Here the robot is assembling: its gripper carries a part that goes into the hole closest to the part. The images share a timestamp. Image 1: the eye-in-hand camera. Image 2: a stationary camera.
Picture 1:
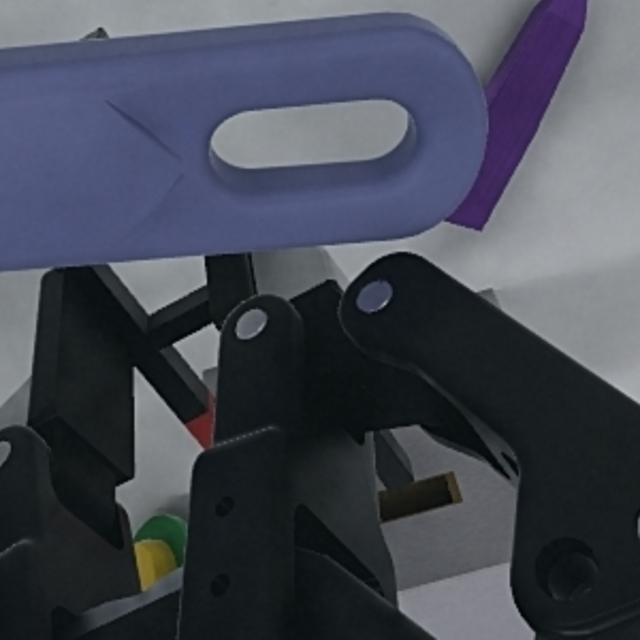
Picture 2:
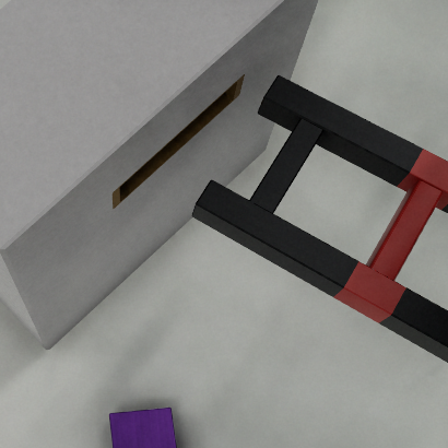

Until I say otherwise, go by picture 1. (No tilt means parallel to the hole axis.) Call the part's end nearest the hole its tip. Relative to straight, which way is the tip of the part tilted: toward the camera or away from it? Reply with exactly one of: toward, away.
toward

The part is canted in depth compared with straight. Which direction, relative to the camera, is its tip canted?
Toward the camera

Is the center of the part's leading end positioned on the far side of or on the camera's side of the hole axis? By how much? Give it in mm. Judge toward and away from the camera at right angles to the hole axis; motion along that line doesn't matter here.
3 mm to the camera's side

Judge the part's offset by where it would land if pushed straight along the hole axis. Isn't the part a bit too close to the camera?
Yes
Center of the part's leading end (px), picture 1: (346, 501)
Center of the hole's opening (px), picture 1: (377, 508)
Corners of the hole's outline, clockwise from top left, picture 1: (304, 513), (445, 474), (453, 502), (308, 542)
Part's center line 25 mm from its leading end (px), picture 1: (287, 424)
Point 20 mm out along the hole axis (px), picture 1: (355, 445)
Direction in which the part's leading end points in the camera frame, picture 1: [0.51, 0.77, 0.38]
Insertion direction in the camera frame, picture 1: [0.28, 0.84, 0.46]
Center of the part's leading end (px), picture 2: (234, 145)
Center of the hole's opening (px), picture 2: (178, 142)
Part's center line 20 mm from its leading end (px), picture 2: (329, 195)
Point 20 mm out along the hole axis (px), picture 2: (253, 207)
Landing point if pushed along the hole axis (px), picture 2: (199, 115)
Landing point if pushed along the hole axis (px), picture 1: (356, 529)

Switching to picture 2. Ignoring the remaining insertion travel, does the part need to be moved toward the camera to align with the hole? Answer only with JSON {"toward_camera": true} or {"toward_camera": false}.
{"toward_camera": false}
